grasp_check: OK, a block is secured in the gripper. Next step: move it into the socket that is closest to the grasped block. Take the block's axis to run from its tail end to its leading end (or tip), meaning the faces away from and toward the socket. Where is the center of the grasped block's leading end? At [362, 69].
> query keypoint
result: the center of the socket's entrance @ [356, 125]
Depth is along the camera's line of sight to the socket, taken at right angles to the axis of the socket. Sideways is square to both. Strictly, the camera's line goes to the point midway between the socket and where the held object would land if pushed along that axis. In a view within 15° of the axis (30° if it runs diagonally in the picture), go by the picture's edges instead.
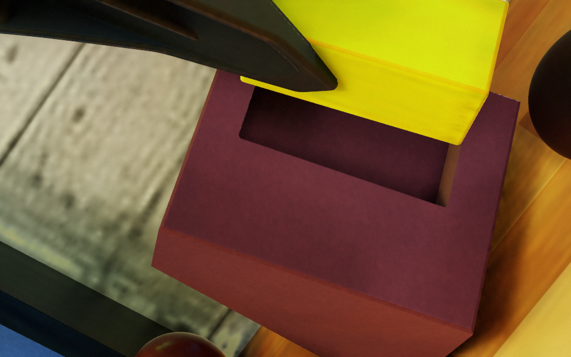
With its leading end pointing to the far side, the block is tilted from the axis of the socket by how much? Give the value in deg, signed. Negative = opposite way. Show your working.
If it were straight, the block would be seen about 33° from end-on
It's seen about 32° from end-on
Its tail end leans 33 - 32 = 1° to the near side, so its leading end points to the far side
Final answer: 1
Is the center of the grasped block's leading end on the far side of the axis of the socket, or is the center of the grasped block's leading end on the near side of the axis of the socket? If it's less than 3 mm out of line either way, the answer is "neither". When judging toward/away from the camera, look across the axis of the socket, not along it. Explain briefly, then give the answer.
Leading end at [362, 69], socket at [356, 125]
Gap along the axis ≈ 33.3 mm
Pushed straight in, it lands at [334, 125]
Its miss has a component of 10.9 px to the near side
Scale that way ≈ 2.94 px/mm
Offset = 10.9 / 2.94 = 3.7 mm
Final answer: near side
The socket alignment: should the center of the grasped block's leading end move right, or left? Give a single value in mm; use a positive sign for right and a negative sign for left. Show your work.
Leading end at [362, 69], socket at [356, 125]
Gap along the axis ≈ 33.3 mm
Pushed straight in, it lands at [334, 125]
Its miss has a component of 19.4 px left
Scale that way ≈ 3.4 px/mm
Offset = 19.4 / 3.4 = 5.7 mm
Final answer: 5.7
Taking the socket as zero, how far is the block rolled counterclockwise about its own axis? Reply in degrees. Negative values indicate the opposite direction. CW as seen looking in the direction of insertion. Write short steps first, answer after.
Across its leading end, its midline runs from [254, 37] to [470, 101]
Matched to the socket, that would run from [254, 37] to [470, 101]
So it's rolled about 0°
Final answer: 0
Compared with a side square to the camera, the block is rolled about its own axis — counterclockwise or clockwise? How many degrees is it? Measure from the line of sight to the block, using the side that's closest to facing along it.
1 deg counterclockwise
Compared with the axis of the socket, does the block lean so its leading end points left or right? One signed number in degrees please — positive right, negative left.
4
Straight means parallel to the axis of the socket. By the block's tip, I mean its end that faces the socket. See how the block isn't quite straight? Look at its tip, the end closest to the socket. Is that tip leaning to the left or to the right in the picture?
Right
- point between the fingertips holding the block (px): [332, 39]
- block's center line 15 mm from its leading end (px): [371, 39]
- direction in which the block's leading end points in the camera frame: [-0.10, 0.41, 0.91]
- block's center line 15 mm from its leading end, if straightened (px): [376, 40]
